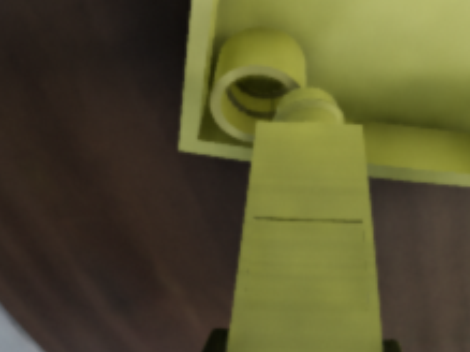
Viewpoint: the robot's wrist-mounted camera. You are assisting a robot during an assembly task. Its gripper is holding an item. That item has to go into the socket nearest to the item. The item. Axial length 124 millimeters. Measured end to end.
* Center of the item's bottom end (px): (307, 111)

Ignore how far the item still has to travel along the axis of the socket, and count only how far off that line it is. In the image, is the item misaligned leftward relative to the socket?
No

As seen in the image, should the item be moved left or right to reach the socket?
Left
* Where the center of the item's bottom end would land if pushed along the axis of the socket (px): (307, 110)
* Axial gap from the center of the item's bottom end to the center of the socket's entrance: 0.7 mm
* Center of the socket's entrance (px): (257, 105)
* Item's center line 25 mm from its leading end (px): (306, 161)

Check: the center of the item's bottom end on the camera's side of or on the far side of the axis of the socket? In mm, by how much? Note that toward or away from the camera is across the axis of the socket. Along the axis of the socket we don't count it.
1.1 mm to the far side
